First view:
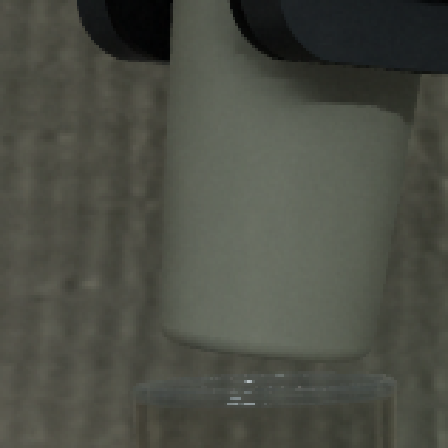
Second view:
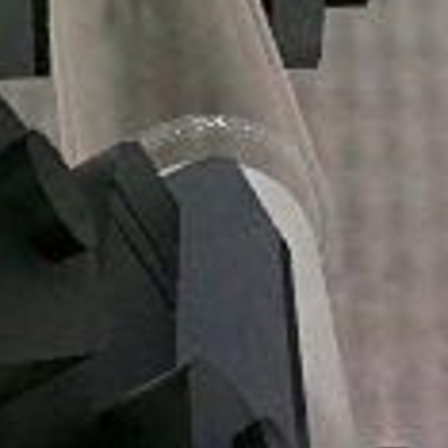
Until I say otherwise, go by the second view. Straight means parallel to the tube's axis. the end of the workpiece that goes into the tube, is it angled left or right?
right

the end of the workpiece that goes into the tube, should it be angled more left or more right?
left

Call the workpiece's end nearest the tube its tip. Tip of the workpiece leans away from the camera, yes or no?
Yes

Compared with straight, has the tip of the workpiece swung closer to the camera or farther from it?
farther

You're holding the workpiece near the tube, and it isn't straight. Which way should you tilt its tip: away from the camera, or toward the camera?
toward
